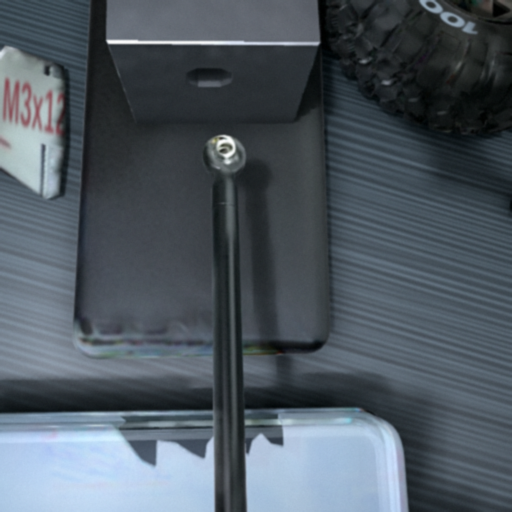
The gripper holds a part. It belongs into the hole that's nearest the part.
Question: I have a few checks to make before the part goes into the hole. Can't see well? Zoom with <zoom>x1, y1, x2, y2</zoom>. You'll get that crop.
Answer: <zoom>40, 10, 340, 310</zoom>
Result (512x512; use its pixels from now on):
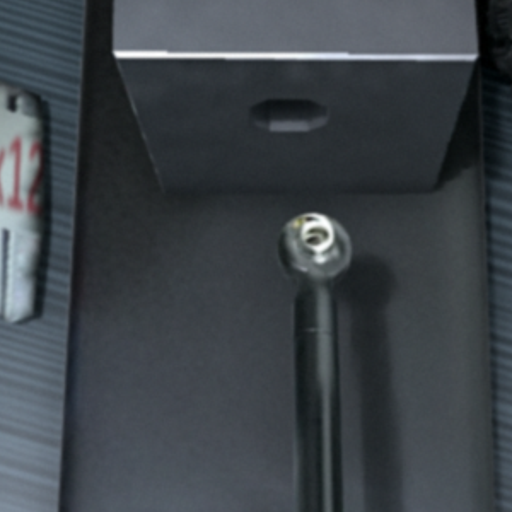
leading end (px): [313, 219]
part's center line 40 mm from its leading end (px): [320, 511]
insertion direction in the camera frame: [-0.04, -0.98, 0.18]
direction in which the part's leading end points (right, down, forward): [-0.04, -0.93, 0.36]
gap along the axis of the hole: 17.9 mm
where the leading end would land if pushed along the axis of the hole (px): [309, 96]
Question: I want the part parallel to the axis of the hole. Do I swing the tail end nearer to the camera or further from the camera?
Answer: further
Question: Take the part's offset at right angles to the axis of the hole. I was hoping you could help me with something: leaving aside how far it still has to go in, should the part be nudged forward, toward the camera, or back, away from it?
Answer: back
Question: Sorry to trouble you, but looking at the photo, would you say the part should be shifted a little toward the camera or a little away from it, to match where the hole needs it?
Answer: away
